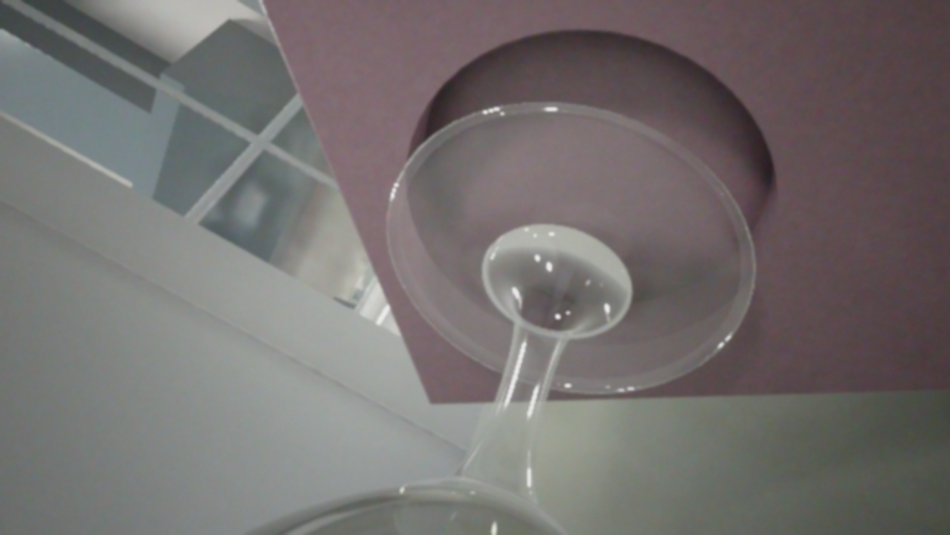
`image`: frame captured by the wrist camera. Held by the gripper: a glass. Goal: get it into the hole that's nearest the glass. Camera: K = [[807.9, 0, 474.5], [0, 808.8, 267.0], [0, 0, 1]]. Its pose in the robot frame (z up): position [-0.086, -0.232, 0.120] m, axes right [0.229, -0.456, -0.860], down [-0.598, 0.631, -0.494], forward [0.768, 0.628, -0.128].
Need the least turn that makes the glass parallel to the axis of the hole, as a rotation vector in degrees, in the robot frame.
[0, 0, 4]
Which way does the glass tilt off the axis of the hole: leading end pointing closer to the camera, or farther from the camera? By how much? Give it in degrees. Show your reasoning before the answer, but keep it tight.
Leading end at x=562, y=261
30 mm back along its center line: x=517, y=413
If it were straight, that would be at x=526, y=404
The difference has a component of 11.6 px farther from the camera
At about 5.37 px/mm, that's 11.6 / 5.37 = 2.2 mm
Its rear end leans asin(2.2 / 30) = 4° that way, so its leading end points closer to the camera
Answer: 4° closer
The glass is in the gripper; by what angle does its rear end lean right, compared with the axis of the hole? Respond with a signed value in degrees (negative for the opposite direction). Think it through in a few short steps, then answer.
Leading end at x=562, y=261
30 mm back along its center line: x=517, y=413
If it were straight, that would be at x=526, y=404
The difference has a component of 7.0 px left
At about 8.0 px/mm, that's 7.0 / 8.0 = 0.9 mm
Its rear end leans asin(0.9 / 30) = 2° that way, so its leading end points right
Answer: -2
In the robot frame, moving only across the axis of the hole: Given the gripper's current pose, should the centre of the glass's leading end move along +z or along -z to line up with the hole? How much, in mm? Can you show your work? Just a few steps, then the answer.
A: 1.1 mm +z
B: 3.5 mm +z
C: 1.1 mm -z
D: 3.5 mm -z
Move right ≈ 1.0 mm, along [0.00, -0.36, -0.93]
Move farther from the camera ≈ -5.7 mm, along [0.00, 0.93, -0.36]
z: 1.0 × -0.93 + -5.7 × -0.36 = 1.1 mm
Answer: A
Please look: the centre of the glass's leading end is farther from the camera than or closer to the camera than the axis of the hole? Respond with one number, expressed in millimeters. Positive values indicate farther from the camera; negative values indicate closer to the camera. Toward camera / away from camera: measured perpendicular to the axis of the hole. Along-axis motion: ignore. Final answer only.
+5.7
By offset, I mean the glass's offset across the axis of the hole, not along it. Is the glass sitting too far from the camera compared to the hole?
Yes
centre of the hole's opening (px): x=581, y=208
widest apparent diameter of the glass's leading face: 371 px
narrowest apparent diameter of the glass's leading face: 279 px
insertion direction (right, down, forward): [0.23, -0.60, 0.77]
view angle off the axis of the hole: 34°
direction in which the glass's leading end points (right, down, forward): [0.27, -0.64, 0.72]
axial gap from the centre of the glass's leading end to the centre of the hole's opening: 7.0 mm
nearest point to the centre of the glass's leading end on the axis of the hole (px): x=575, y=234
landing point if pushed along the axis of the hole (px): x=568, y=235
